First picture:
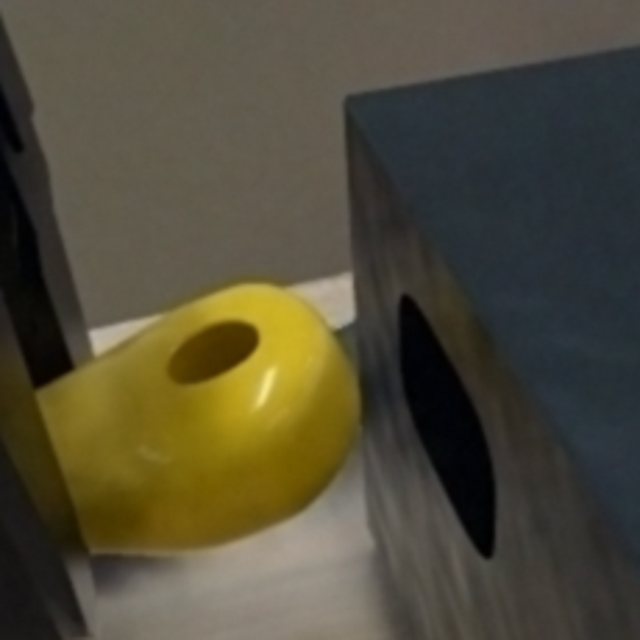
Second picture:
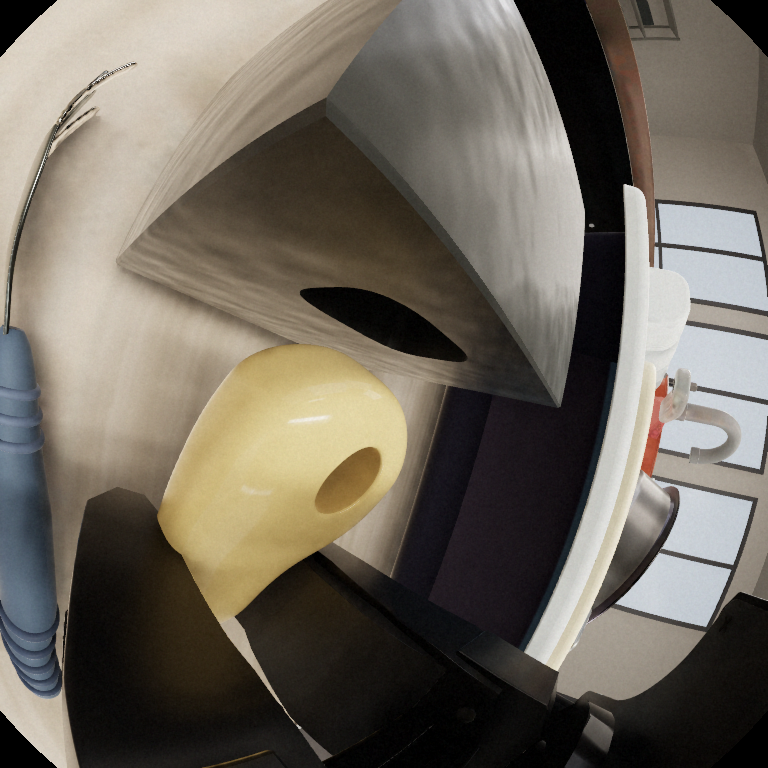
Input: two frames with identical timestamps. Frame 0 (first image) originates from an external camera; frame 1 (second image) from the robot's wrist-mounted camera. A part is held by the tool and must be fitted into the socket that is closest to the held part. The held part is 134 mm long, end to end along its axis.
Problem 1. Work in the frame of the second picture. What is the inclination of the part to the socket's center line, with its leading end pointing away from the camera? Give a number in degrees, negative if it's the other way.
-6
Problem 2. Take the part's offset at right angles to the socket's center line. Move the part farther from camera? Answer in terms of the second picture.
Yes
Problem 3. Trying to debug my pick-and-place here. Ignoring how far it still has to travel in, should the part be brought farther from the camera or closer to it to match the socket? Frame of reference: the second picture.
Farther
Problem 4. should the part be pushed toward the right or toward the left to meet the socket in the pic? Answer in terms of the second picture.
toward the right
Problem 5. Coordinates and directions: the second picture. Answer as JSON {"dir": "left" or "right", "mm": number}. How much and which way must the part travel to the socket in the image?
{"dir": "right", "mm": 2}
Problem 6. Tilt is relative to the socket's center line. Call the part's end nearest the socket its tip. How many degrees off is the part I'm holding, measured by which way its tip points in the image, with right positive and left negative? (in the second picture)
20°
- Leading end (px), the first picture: (348, 362)
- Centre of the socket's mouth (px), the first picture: (443, 420)
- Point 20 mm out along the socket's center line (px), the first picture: (243, 464)
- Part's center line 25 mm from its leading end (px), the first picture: (123, 451)
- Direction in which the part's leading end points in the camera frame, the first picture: [0.92, -0.37, -0.13]
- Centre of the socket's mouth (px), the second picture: (391, 330)
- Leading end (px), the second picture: (365, 368)
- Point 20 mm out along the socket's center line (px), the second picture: (352, 462)
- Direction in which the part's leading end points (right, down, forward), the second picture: [0.60, -0.80, -0.01]
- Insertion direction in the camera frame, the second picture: [0.28, -0.96, 0.09]
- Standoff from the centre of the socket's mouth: 7 mm
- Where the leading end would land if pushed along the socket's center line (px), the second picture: (383, 311)
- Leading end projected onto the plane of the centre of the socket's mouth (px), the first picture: (419, 347)
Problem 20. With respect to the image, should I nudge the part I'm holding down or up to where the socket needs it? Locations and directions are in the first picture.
down
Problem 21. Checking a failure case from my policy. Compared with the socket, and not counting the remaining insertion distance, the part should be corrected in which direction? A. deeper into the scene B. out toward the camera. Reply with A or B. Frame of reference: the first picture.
B
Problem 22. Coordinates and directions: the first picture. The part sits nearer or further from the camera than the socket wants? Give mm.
Further, 3 mm.
